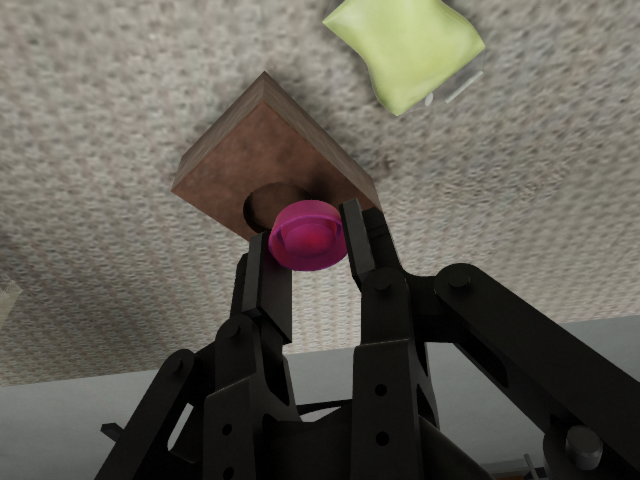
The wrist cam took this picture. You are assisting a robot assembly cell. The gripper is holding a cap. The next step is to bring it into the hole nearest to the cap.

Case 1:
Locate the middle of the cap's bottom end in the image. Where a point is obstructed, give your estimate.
(308, 224)
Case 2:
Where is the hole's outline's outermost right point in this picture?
(316, 211)
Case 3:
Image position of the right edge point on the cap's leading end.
(342, 222)
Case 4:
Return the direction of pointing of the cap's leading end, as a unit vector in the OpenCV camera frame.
[-0.11, -0.73, 0.67]
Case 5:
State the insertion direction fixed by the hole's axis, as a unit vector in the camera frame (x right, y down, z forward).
[-0.08, -0.69, 0.72]
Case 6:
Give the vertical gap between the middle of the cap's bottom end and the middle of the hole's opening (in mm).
24.6 mm
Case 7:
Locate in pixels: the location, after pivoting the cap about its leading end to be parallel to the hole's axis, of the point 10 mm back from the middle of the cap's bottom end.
(310, 243)
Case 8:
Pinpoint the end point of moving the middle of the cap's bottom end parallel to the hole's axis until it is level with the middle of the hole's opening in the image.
(304, 186)
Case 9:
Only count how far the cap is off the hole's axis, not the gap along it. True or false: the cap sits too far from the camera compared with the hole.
False
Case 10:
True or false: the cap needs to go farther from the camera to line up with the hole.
True
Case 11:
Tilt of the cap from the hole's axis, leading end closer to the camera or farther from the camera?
closer
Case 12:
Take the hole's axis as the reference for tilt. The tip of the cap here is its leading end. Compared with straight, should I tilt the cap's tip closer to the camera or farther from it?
Farther from the camera.
